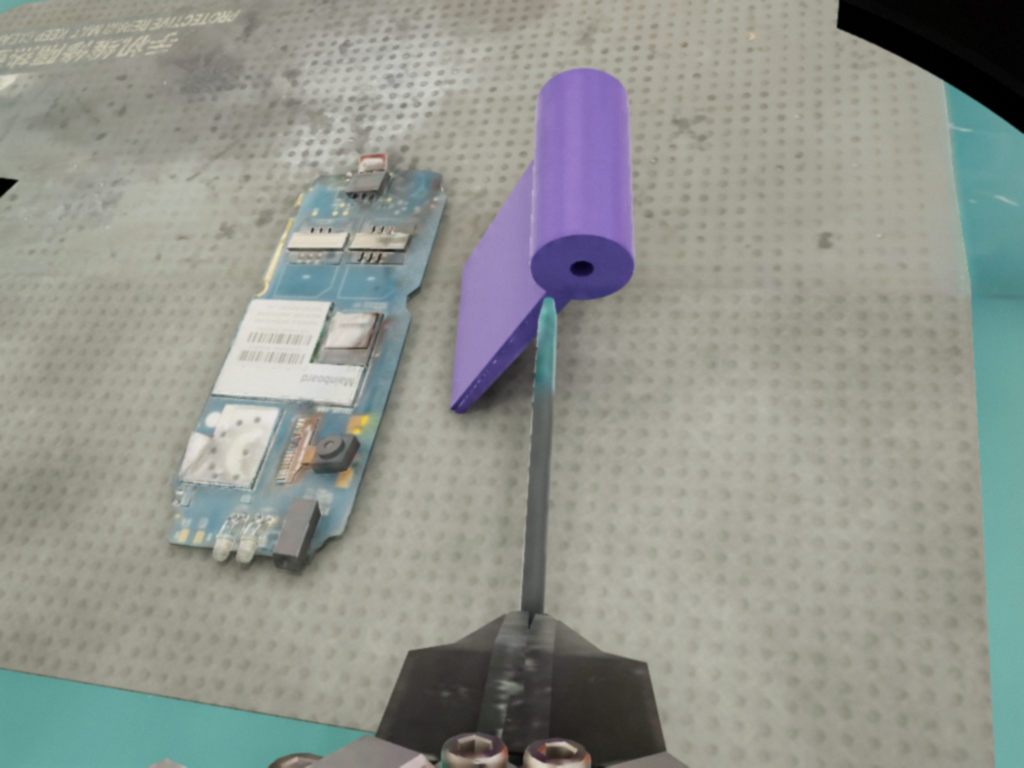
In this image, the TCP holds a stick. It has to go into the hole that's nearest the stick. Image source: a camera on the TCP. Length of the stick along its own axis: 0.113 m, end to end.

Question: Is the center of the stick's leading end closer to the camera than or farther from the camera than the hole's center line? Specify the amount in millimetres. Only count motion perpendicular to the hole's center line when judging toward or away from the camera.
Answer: farther, 5 mm
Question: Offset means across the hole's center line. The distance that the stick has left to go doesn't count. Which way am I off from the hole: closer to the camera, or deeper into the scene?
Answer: Deeper into the scene.
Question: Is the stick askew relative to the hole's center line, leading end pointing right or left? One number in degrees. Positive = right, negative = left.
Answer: +1
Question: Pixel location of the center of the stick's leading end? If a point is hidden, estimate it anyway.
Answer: (548, 300)
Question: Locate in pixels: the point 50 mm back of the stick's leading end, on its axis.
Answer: (535, 551)
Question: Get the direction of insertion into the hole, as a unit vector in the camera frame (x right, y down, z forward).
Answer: [0.04, -0.85, 0.53]
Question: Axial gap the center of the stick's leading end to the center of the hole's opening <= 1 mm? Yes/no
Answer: no
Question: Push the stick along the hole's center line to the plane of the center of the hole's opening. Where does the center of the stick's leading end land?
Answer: (549, 286)
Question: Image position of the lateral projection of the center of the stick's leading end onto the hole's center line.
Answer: (581, 282)
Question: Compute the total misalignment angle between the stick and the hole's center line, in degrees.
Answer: 1 degree
